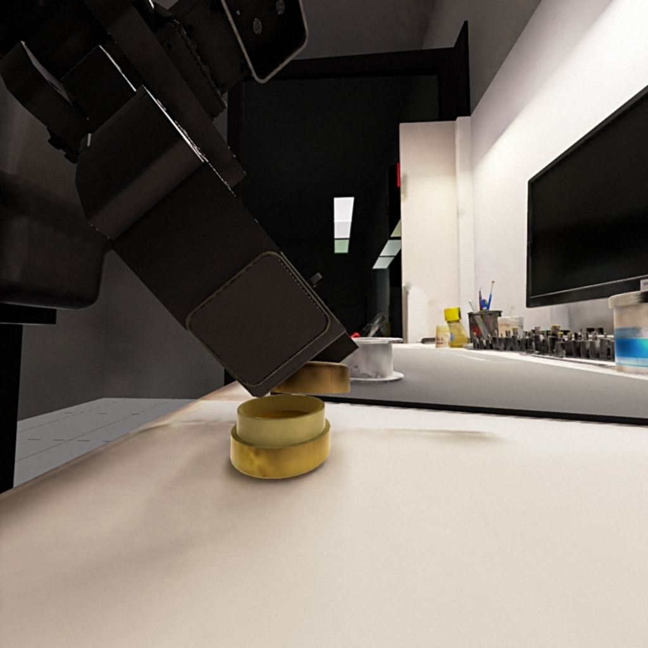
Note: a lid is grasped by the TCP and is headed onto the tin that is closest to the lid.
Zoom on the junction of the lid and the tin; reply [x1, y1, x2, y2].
[180, 290, 410, 520]
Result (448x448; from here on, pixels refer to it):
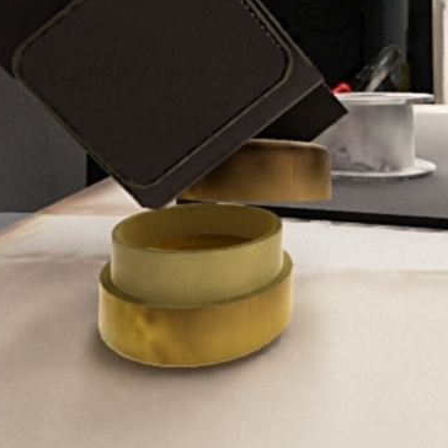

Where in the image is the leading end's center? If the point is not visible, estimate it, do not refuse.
[236, 195]

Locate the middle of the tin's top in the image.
[199, 223]

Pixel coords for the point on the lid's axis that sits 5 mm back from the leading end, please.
[237, 163]

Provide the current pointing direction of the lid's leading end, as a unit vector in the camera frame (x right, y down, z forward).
[-0.02, 0.97, -0.23]

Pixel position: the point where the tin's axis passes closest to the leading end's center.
[200, 193]

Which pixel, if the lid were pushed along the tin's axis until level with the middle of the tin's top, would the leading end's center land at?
[236, 225]

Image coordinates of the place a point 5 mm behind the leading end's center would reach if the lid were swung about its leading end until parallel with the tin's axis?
[236, 164]

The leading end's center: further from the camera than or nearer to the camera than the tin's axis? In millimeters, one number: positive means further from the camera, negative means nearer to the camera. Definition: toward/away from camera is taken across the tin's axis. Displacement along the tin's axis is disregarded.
-2.3

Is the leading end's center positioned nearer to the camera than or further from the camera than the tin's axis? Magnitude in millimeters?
Nearer, 2.3 mm

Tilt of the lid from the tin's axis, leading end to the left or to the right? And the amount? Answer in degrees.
Left, 3°

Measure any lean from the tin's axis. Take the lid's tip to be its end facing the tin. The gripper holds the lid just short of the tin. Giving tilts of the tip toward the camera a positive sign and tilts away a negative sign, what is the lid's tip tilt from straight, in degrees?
+11°

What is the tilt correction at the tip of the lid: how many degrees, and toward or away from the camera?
11° away from the camera
